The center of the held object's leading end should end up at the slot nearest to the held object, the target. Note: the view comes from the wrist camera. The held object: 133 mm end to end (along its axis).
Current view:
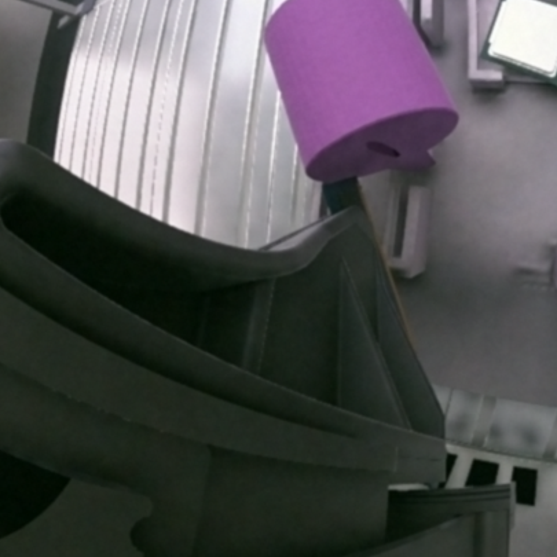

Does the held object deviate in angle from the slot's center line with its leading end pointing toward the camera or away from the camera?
toward
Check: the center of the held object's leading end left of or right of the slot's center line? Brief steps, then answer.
Leading end at [340, 180], slot at [384, 150]
Gap along the axis ≈ 3.9 mm
Pushed straight in, it lands at [336, 169]
Its miss has a component of 51.7 px left
Scale that way ≈ 2.93 px/mm
Offset = 51.7 / 2.93 = 17.6 mm
Answer: left
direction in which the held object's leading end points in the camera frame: [-0.34, -0.94, 0.02]
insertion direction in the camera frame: [-0.30, -0.92, 0.24]
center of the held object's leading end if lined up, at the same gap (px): [388, 160]
